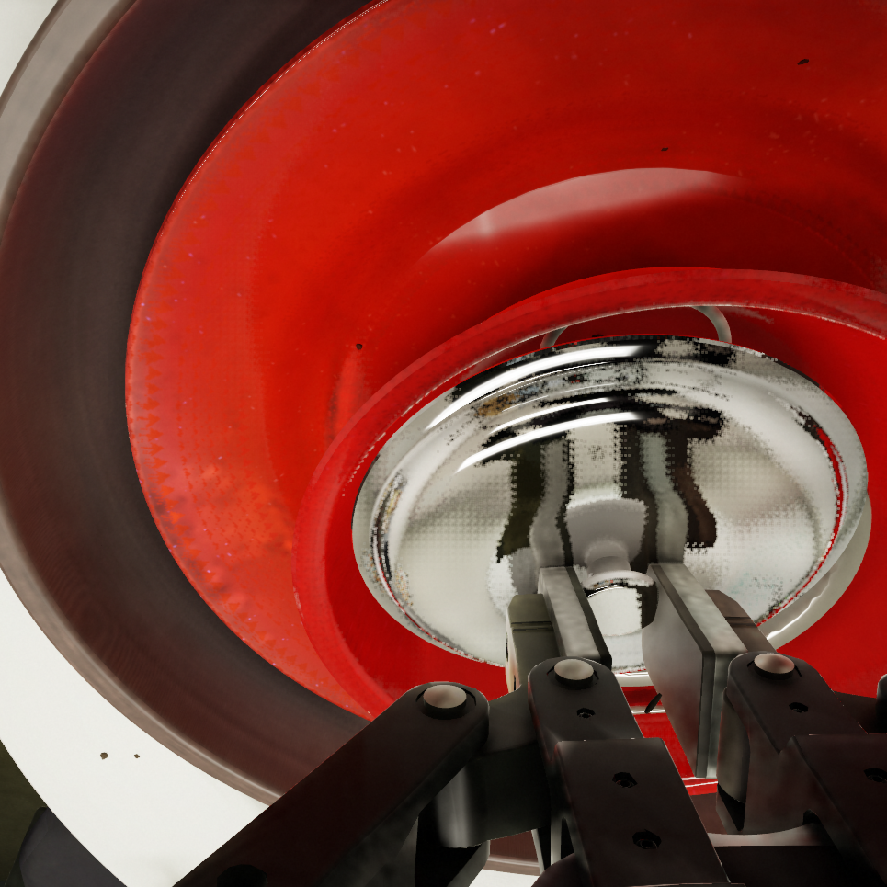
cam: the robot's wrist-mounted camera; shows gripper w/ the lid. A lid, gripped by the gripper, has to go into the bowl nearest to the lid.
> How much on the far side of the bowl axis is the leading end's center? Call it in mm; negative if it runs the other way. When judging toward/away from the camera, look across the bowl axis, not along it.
-33
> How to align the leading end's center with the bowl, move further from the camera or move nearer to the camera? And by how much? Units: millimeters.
Further, 33 mm
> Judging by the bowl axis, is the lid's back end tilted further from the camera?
Yes
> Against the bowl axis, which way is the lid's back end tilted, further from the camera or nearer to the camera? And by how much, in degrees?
Further, 6 degrees
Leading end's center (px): (601, 533)
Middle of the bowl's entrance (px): (654, 604)
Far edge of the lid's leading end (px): (625, 664)
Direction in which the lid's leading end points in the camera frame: [-0.01, -0.72, 0.70]
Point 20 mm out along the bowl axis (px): (668, 678)
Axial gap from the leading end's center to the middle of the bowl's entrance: 9 mm
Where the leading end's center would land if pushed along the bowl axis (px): (597, 503)
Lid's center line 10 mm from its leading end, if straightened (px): (606, 571)
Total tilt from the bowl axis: 7 degrees
